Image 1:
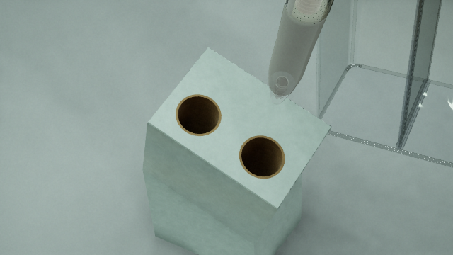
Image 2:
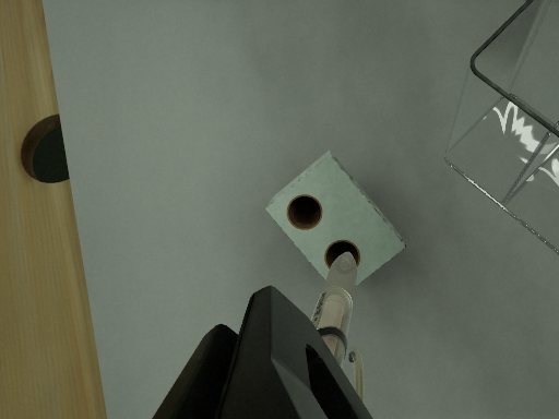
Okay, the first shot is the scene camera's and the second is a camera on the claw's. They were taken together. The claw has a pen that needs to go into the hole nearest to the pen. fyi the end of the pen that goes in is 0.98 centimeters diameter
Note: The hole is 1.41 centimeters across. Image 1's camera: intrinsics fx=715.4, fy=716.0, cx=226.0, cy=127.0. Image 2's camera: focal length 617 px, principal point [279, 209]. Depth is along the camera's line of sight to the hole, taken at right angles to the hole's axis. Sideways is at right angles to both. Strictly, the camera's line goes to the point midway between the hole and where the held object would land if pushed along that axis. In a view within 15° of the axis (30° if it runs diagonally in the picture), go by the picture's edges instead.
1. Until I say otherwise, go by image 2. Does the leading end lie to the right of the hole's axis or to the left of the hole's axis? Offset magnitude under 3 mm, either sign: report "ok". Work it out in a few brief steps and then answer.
Leading end at [347, 255], hole at [342, 257]
Gap along the axis ≈ 29.0 mm
Pushed straight in, it lands at [345, 241]
Its miss has a component of 2.7 px to the right
Scale that way ≈ 2.29 px/mm
Offset = 2.7 / 2.29 = 1.2 mm
So: ok
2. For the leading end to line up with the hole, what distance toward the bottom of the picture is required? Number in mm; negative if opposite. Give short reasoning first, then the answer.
Leading end at [347, 255], hole at [342, 257]
Gap along the axis ≈ 29.0 mm
Pushed straight in, it lands at [345, 241]
Its miss has a component of 15.6 px toward the top of the picture
Scale that way ≈ 2.24 px/mm
Offset = 15.6 / 2.24 = 7.0 mm
So: 7.0
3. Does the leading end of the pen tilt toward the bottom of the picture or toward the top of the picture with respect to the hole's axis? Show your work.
Leading end at [347, 255]
50 mm back along its center line: [337, 296]
If it were straight, that would be at [353, 290]
The difference has a component of 6.6 px toward the bottom of the picture
At about 3.11 px/mm, that's 6.6 / 3.11 = 2.1 mm
Its back end leans asin(2.1 / 50) = 2° that way, so its leading end points toward the top of the picture
So: Up
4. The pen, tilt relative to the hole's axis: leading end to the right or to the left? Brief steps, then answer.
Leading end at [347, 255]
50 mm back along its center line: [337, 296]
If it were straight, that would be at [353, 290]
The difference has a component of 15.6 px to the left
At about 3.22 px/mm, that's 15.6 / 3.22 = 4.8 mm
Its back end leans asin(4.8 / 50) = 6° that way, so its leading end points to the right
So: Right
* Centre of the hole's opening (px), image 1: [262, 156]
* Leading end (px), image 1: [276, 99]
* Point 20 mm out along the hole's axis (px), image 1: [274, 132]
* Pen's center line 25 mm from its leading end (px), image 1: [288, 64]
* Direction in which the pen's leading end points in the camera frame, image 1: [-0.06, 0.35, 0.93]
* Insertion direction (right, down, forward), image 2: [0.08, -0.14, 0.99]
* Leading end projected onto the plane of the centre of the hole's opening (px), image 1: [259, 137]
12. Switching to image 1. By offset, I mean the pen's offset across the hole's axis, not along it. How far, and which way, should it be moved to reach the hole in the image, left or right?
3.7 mm right
